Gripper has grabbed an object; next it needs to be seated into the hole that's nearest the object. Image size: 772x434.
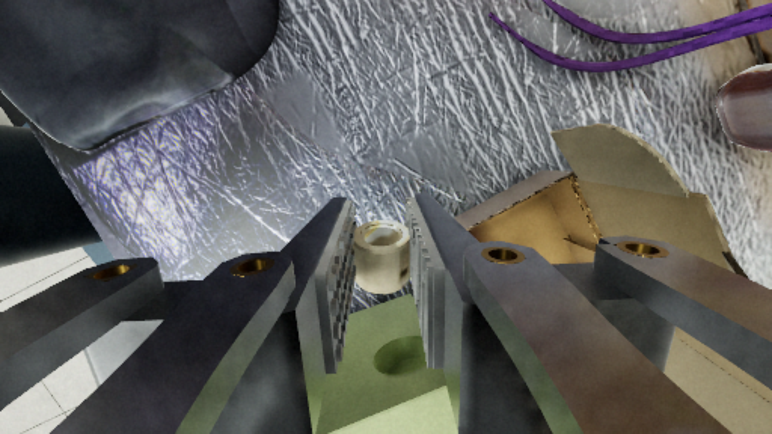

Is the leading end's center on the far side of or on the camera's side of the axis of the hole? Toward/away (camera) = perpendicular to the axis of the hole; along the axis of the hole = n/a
camera's side
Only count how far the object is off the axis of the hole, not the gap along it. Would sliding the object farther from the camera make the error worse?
No
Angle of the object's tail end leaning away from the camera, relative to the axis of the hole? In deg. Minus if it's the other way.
-22
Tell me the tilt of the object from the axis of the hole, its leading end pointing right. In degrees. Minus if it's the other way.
-11
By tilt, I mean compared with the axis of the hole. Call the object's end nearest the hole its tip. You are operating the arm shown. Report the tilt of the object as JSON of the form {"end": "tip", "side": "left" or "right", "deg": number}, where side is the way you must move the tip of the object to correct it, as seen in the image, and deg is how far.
{"end": "tip", "side": "right", "deg": 11}
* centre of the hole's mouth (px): [403, 353]
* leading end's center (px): [382, 275]
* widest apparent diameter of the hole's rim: 64 px
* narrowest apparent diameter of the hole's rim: 36 px
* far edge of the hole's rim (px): [399, 337]
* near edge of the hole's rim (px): [408, 373]
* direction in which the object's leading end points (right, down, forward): [0.02, 0.87, 0.49]
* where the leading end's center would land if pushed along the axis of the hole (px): [406, 361]
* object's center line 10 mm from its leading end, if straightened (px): [375, 247]
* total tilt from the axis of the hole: 24°
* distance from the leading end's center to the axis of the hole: 4.9 mm
